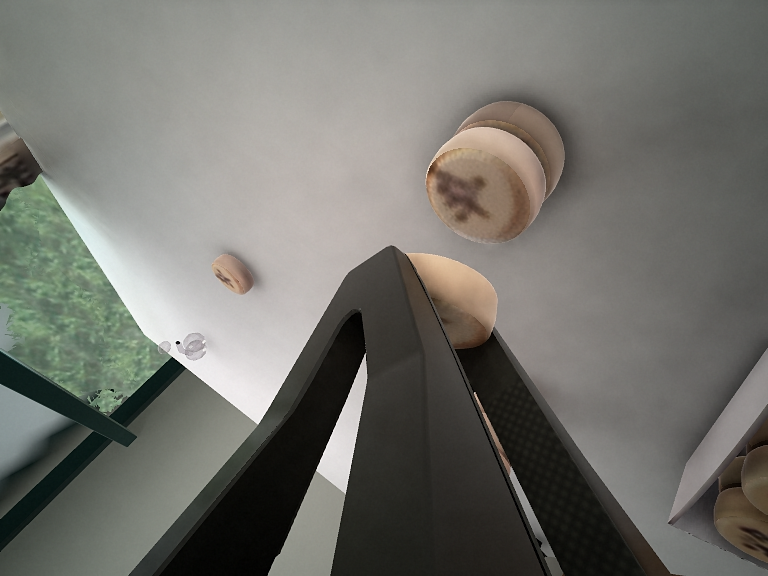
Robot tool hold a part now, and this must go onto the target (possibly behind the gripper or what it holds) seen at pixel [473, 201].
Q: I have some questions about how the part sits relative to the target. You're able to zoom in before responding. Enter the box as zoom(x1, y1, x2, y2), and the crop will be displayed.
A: zoom(280, 100, 570, 390)
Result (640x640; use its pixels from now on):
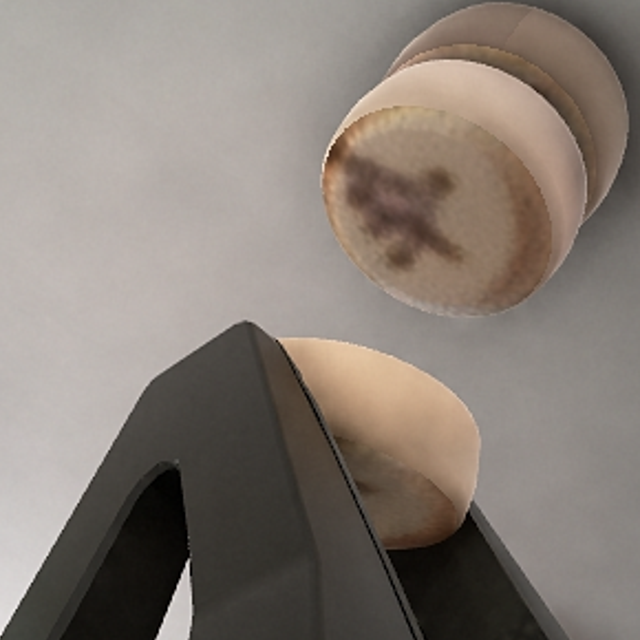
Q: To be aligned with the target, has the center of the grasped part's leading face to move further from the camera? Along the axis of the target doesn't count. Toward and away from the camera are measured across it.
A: no
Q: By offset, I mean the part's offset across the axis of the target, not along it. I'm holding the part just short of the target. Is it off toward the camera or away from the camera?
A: It's off away from the camera.
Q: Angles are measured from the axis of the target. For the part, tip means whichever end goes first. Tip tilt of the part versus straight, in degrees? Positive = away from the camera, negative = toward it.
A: -5.8°
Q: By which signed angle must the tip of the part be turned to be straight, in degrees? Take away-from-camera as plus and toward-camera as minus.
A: +5.8°
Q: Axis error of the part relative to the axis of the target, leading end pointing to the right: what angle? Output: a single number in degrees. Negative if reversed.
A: -17.5
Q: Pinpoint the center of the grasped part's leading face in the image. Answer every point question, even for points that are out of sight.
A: (346, 406)
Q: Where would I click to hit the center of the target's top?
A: (427, 223)
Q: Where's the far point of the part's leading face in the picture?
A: (306, 450)
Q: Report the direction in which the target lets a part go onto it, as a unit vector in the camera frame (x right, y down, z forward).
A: [0.54, -0.67, 0.51]
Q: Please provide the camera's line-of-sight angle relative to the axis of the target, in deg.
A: 43.3°
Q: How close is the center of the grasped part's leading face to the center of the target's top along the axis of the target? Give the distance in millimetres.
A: 18.9 mm
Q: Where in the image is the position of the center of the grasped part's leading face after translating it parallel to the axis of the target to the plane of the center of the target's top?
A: (430, 289)
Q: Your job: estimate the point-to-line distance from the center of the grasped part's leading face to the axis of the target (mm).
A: 8.6 mm
